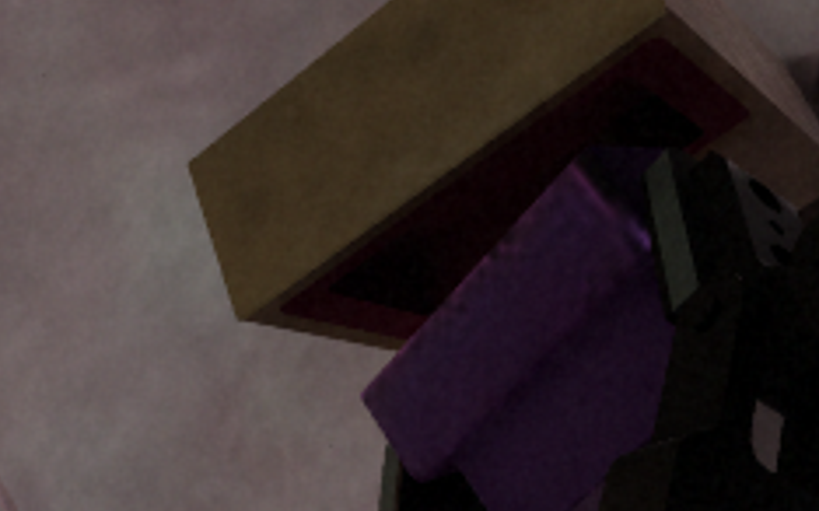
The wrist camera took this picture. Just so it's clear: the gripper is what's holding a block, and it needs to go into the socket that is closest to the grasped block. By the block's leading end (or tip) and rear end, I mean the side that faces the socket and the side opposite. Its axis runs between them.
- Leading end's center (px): [518, 273]
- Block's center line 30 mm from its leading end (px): [621, 414]
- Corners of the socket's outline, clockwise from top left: [323, 290], [626, 73], [707, 132], [434, 318]
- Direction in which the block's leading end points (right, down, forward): [-0.57, -0.75, 0.34]
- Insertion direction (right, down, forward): [-0.39, -0.82, 0.42]
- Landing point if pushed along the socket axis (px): [495, 222]
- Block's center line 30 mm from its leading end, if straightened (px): [588, 429]

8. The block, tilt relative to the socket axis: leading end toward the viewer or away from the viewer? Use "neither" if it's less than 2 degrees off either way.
Toward

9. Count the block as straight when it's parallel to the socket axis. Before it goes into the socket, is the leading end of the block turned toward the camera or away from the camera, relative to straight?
toward

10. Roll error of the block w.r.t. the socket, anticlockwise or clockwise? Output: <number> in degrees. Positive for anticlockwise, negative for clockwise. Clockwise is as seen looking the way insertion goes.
11

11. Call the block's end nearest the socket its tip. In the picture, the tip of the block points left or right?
left

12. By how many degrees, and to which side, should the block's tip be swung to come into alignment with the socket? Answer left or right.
11 degrees, right
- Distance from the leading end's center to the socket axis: 4.6 mm
